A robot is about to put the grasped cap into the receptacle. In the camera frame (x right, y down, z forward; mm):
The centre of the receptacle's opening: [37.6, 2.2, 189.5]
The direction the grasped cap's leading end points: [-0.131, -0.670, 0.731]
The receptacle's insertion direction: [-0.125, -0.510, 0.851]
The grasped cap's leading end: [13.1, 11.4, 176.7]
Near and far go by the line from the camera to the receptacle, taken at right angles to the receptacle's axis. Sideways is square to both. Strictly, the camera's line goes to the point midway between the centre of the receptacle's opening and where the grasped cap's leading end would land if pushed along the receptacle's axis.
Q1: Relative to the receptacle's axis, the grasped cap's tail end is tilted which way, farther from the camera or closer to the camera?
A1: farther
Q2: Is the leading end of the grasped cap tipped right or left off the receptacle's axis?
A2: right
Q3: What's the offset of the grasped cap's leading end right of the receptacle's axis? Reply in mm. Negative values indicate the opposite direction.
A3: -24.5
